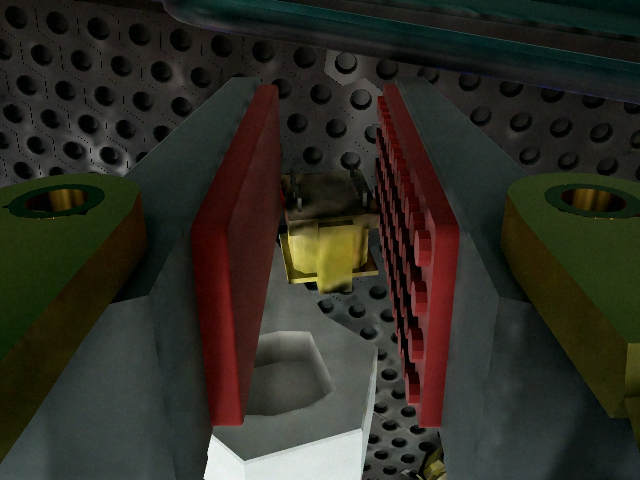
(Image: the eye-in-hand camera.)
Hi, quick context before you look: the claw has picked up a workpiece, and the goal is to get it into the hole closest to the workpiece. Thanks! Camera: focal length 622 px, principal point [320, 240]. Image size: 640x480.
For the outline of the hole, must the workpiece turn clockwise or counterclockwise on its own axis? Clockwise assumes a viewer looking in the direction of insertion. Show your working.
Across its leading end, its midline runs from [284, 266] to [368, 257]
Matched to the hole, that would run from [285, 270] to [366, 254]
So it's rolled about 9° clockwise
Answer: Counterclockwise

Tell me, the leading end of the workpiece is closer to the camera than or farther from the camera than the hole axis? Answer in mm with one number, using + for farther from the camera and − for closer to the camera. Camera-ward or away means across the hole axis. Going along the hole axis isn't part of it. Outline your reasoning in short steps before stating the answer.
Leading end at [326, 261], hole at [276, 370]
Gap along the axis ≈ 32.5 mm
Pushed straight in, it lands at [327, 387]
Its miss has a component of 20.0 px closer to the camera
Scale that way ≈ 3.58 px/mm
Offset = 20.0 / 3.58 = 5.6 mm
Answer: -5.6

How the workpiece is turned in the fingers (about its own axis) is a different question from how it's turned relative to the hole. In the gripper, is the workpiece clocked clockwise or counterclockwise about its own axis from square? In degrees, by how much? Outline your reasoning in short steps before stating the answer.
Across its leading end, its midline runs from [284, 266] to [368, 257]
Square in the fingers, that would run from [283, 261] to [369, 262]
So it's rolled about 10° counterclockwise
Answer: Counterclockwise, 10°

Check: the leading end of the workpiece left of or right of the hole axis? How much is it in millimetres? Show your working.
Leading end at [326, 261], hole at [276, 370]
Gap along the axis ≈ 32.5 mm
Pushed straight in, it lands at [327, 387]
Its miss has a component of 50.0 px right
Scale that way ≈ 4.76 px/mm
Offset = 50.0 / 4.76 = 10.5 mm
Answer: Right, 10.5 mm

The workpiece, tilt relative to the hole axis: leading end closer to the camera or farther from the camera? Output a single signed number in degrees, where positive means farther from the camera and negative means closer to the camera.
0
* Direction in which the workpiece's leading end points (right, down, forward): [0.00, 0.83, 0.56]
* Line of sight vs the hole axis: 44°
